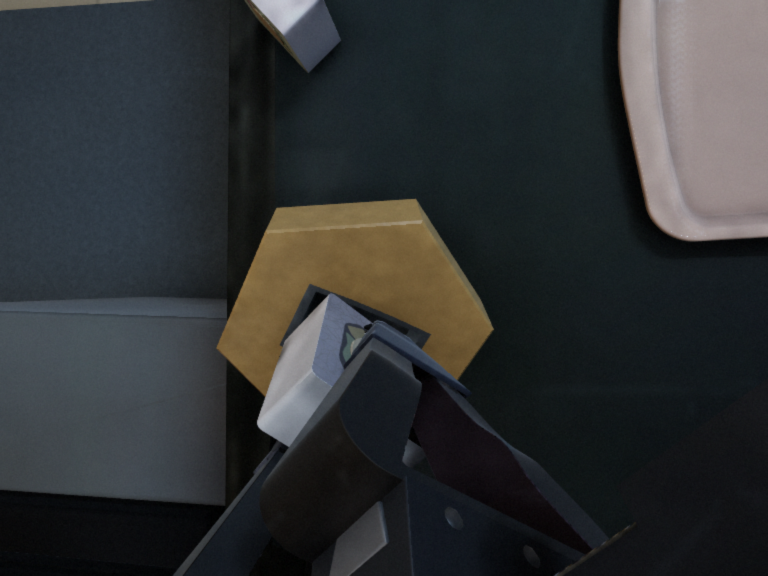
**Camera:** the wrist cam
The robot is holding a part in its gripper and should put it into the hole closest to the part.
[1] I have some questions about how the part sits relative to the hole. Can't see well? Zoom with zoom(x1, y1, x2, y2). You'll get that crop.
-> zoom(260, 220, 480, 440)
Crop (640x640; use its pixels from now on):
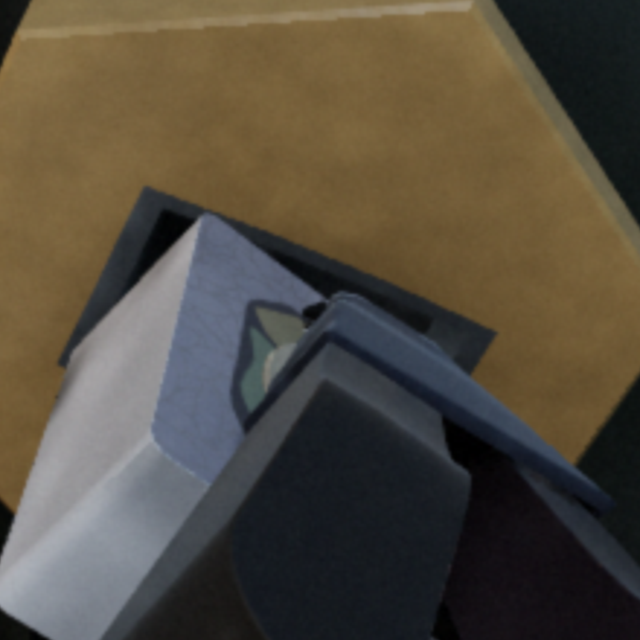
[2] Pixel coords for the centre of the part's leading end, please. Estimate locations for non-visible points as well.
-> [280, 379]
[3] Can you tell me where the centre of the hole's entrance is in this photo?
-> [277, 348]
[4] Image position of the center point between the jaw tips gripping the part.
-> [286, 471]
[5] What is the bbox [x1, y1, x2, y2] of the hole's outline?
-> [84, 204, 471, 477]
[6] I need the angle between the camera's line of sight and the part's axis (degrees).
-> 35°
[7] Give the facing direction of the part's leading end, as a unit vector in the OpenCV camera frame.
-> [0.02, -0.47, 0.88]
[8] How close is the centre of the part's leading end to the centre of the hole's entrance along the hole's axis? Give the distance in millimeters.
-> 16.9 mm
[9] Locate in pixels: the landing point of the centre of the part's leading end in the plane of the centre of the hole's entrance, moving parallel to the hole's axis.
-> [281, 293]
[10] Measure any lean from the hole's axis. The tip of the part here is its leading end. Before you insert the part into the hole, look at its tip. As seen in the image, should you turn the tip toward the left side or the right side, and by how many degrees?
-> The left side, 3 degrees
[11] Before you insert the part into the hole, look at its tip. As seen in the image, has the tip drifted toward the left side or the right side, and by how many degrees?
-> The right side, 3 degrees
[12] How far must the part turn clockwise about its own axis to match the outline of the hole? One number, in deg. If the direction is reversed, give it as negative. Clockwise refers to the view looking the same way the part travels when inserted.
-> -15
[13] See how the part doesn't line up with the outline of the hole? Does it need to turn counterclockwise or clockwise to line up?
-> counterclockwise
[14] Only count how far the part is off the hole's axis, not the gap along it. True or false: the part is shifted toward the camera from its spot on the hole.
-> True
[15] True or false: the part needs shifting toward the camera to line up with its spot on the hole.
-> False
